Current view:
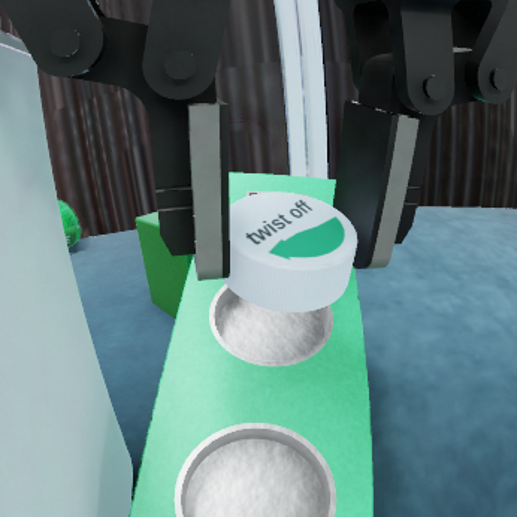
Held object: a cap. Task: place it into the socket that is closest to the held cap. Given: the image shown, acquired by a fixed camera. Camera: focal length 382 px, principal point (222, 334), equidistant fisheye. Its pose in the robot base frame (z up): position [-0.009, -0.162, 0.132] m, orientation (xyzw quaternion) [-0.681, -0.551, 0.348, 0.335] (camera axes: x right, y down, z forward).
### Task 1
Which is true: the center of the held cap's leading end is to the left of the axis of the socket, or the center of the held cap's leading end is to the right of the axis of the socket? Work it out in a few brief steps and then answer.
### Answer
Leading end at (283, 265), socket at (271, 313)
Gap along the axis ≈ 22.6 mm
Pushed straight in, it lands at (277, 321)
Its miss has a component of 7.0 px right
Scale that way ≈ 3.37 px/mm
Offset = 7.0 / 3.37 = 2.1 mm
=> Right

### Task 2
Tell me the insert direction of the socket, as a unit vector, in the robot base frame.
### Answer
[-0.36, 0.00, -0.93]

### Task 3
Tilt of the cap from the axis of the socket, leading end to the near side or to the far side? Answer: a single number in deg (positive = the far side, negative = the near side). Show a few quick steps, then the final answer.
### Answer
If it were straight, the cap would be seen about 47° from end-on
It's seen about 52° from end-on
Its back end leans 52 - 47 = 5° to the far side, so its leading end points to the near side
=> -5

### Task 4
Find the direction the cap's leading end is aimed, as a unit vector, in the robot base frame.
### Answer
[-0.31, -0.07, -0.95]

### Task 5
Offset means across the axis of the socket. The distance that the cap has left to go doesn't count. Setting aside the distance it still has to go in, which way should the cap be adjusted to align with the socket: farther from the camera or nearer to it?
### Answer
Farther

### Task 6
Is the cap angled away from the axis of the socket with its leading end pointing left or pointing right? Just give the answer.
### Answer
Left

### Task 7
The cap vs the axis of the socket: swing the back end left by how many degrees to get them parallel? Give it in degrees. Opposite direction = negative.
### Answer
+3

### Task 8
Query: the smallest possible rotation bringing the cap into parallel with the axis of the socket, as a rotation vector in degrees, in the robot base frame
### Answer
[4, 3, -1]

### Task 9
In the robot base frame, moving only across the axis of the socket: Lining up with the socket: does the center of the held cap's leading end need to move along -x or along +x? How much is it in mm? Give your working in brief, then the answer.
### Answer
Move right ≈ -2.1 mm, along [0.31, 0.94, -0.12]
Move to the far side ≈ 3.0 mm, along [-0.88, 0.34, 0.34]
x: -2.1 × 0.31 + 3.0 × -0.88 = -3.3 mm
=> -x, 3.3 mm

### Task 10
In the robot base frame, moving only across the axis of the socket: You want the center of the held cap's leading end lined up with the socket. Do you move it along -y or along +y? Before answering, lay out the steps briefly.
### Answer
Move right ≈ -2.1 mm, along [0.31, 0.94, -0.12]
Move to the far side ≈ 3.0 mm, along [-0.88, 0.34, 0.34]
y: -2.1 × 0.94 + 3.0 × 0.34 = -1.0 mm
=> -y

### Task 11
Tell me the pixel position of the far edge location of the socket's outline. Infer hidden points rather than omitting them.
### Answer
(275, 273)

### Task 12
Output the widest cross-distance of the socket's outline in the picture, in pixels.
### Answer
115 px

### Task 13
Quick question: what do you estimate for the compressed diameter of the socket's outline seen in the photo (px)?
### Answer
88 px

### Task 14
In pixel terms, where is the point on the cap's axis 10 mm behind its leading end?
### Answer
(289, 232)

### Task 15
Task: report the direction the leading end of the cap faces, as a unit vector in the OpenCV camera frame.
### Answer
[-0.02, 0.65, 0.76]

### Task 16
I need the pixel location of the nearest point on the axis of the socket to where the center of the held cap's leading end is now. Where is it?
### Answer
(276, 256)

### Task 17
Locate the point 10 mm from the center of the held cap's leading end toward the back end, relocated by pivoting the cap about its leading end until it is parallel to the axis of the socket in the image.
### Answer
(286, 233)
